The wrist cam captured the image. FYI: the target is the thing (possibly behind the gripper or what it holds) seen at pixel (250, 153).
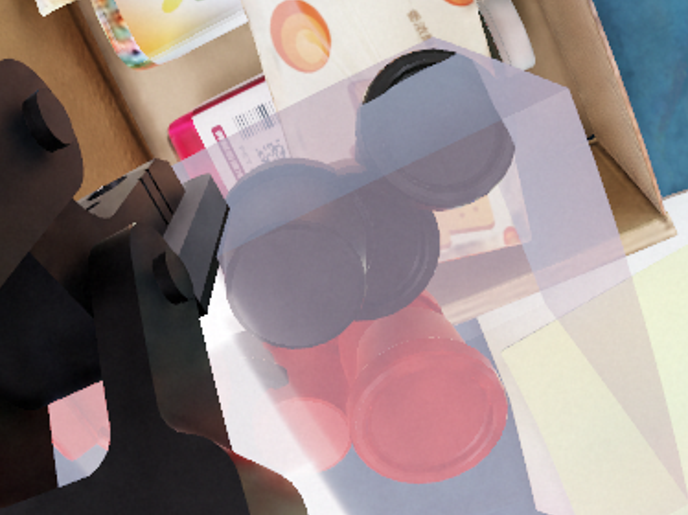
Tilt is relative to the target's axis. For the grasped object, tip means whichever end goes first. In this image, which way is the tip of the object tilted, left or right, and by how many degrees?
Left, 10.4 degrees
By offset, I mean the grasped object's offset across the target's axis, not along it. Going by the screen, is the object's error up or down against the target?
The error is up on the screen.
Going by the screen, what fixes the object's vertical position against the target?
Bring it lower
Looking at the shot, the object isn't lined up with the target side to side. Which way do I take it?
Left
